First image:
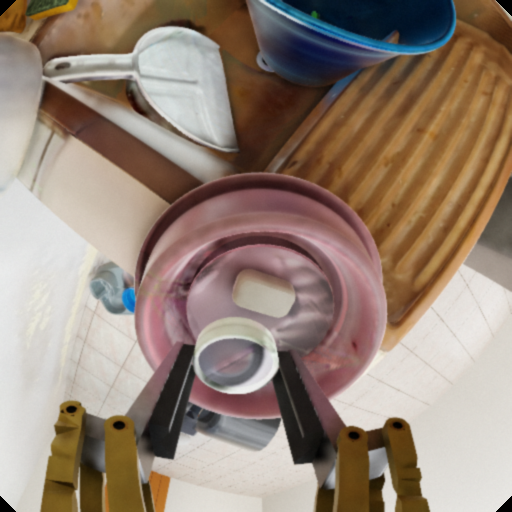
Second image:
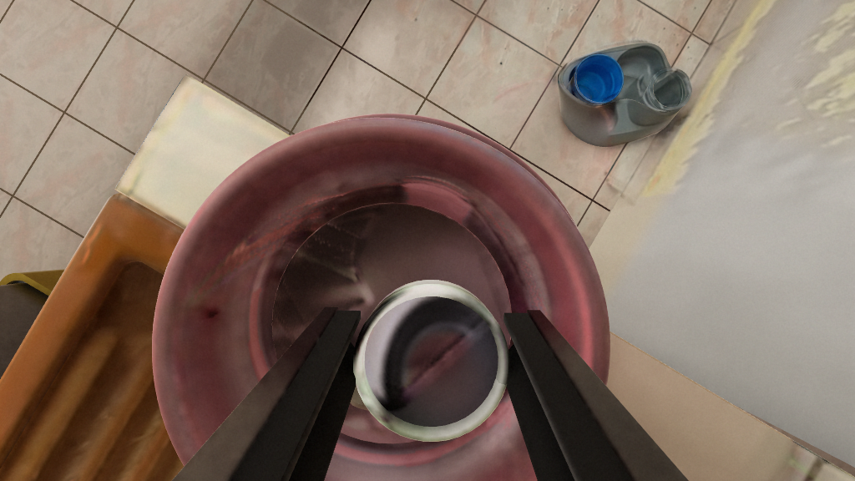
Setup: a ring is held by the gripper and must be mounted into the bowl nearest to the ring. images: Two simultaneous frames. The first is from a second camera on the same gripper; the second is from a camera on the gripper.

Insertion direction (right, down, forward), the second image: [-0.02, 0.00, 1.00]
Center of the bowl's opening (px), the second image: (383, 341)
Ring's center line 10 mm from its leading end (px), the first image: (235, 360)
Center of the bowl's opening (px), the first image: (263, 351)
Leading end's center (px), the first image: (236, 349)
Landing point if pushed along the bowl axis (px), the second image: (430, 345)
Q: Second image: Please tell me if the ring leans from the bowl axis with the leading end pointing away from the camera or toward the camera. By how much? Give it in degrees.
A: Toward, 1 degree
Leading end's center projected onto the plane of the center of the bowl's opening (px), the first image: (236, 347)
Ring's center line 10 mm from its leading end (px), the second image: (431, 357)
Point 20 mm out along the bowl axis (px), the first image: (265, 374)
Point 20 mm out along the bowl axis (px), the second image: (376, 361)
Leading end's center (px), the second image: (430, 347)
